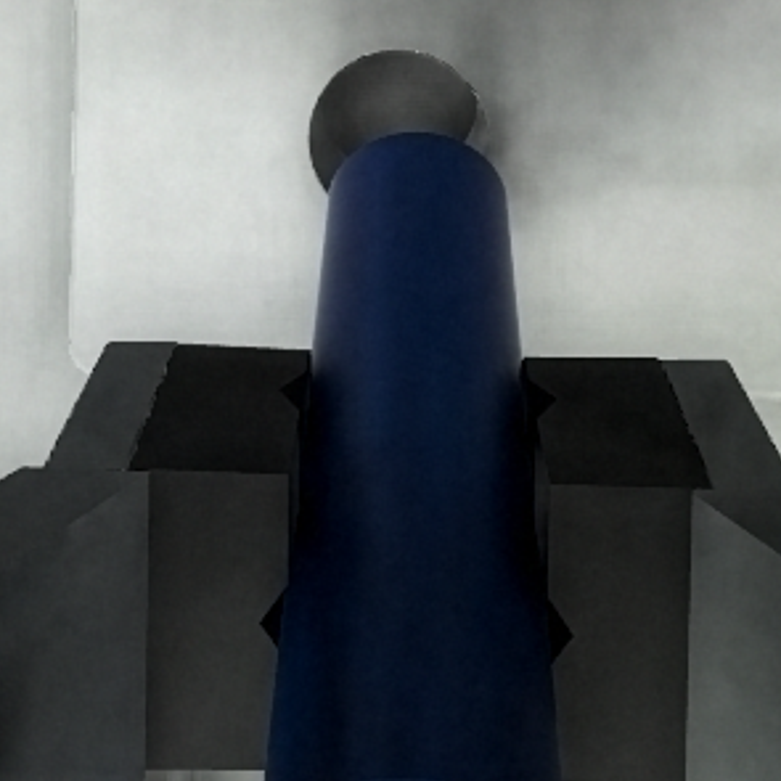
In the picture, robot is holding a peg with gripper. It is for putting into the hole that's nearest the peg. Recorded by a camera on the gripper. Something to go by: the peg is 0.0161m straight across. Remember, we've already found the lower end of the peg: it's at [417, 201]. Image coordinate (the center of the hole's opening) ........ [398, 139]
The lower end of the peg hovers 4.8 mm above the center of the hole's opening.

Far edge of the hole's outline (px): [399, 228]
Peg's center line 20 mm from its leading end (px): [416, 392]
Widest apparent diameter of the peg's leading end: 178 px
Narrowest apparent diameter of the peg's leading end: 142 px
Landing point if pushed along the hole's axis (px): [416, 182]
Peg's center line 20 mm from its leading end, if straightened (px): [420, 305]
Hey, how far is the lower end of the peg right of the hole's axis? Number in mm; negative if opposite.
1.7
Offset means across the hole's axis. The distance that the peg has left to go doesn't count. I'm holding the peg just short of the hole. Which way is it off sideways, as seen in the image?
Right.
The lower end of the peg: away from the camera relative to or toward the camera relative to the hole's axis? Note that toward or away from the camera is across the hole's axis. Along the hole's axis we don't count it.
Away
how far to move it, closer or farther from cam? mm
closer, 4.1 mm
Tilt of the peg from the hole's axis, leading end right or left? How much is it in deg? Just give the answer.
1° right
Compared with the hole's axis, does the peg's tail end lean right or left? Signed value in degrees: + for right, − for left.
-1
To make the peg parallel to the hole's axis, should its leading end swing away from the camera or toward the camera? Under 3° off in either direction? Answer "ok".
Away
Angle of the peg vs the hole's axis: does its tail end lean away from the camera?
Yes
